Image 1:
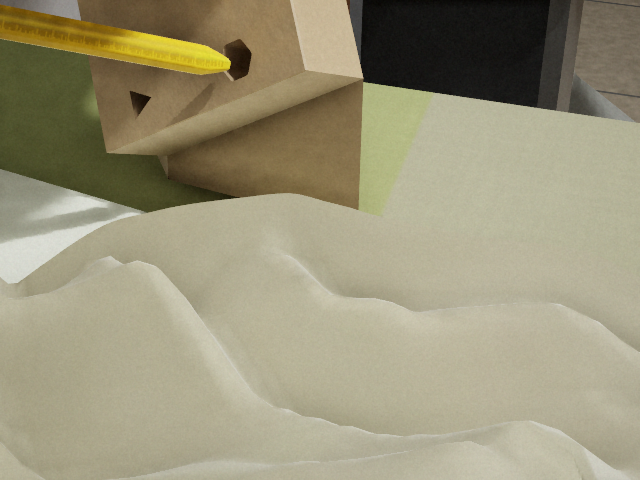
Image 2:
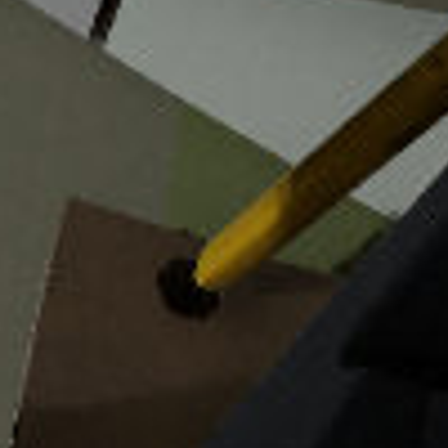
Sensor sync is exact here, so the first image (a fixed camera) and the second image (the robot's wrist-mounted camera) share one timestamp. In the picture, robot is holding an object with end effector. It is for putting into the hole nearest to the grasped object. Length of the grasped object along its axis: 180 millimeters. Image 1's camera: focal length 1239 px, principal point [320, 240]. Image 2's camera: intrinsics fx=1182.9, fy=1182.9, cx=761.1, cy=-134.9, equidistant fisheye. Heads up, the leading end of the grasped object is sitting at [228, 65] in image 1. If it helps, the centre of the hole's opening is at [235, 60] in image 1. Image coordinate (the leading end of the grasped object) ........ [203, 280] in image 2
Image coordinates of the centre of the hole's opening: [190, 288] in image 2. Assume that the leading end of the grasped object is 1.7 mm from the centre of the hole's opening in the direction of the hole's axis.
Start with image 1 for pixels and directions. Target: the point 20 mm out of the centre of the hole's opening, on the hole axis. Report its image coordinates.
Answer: [185, 52]

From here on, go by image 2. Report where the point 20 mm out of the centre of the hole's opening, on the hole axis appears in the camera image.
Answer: [222, 214]

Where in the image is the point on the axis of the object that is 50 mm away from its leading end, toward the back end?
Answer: [371, 137]

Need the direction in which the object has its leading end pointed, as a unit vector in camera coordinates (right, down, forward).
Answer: [-0.72, 0.58, 0.40]

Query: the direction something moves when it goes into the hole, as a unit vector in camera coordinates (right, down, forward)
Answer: [-0.54, 0.75, 0.39]

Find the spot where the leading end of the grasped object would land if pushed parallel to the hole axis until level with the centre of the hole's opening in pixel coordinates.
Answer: [201, 286]

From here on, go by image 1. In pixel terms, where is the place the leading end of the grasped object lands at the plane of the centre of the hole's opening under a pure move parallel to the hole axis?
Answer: [232, 65]

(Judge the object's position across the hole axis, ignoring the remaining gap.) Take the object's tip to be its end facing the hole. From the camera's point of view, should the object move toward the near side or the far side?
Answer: Toward the near side.

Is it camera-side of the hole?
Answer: No.

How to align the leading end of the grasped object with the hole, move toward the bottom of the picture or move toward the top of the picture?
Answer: Up

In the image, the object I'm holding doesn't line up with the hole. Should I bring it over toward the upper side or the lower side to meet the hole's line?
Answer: upper

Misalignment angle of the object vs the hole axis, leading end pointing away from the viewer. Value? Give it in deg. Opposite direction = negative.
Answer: -14

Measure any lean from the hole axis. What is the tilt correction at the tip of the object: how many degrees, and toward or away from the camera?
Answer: 14° away from the camera

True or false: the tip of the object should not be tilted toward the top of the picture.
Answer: False

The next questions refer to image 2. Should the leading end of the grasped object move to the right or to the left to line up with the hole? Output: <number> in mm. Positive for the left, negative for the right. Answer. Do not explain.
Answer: +1
